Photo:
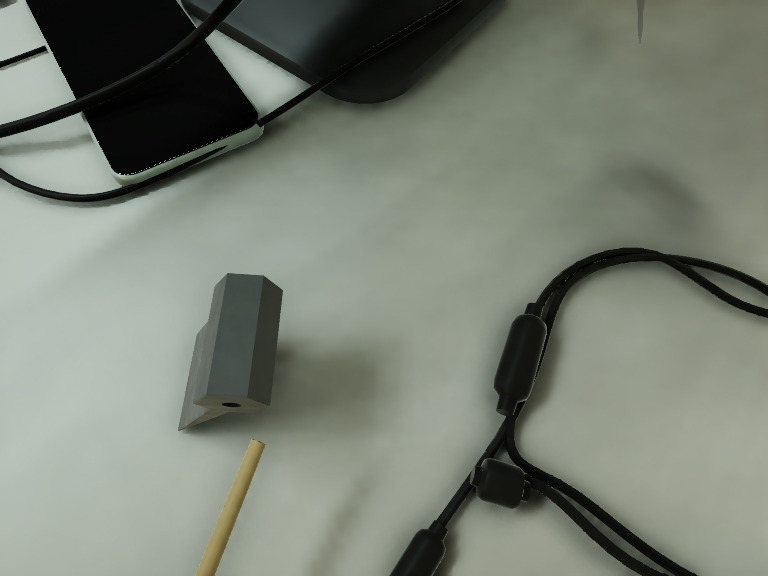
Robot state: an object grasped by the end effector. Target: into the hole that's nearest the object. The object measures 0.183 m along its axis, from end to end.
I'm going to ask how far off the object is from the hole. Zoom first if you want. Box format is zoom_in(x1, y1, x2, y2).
zoom_in(160, 360, 370, 570)
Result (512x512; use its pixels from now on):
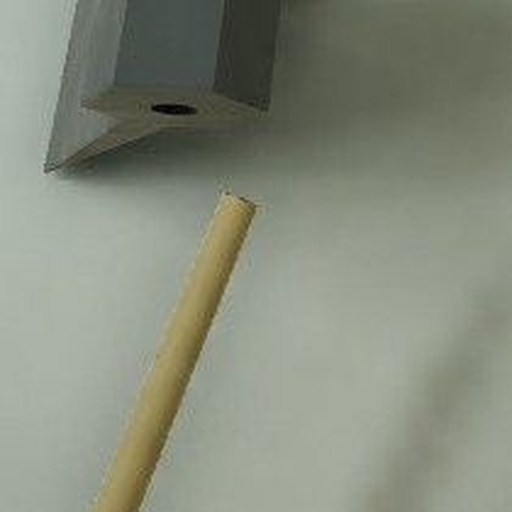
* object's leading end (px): (240, 198)
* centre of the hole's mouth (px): (174, 109)
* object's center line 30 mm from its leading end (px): (128, 476)
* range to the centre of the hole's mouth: 14.5 cm
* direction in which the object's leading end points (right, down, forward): [0.32, -0.89, 0.33]
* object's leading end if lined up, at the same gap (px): (162, 191)
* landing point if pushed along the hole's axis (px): (250, 119)
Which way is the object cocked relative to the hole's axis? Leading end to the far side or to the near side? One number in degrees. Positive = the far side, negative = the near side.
-12
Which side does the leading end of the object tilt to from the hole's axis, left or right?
right
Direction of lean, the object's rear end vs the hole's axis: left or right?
left
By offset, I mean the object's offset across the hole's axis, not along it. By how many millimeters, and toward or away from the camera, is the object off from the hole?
2.4 mm away from the camera.
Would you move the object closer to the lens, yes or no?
Yes
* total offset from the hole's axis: 0.90 cm
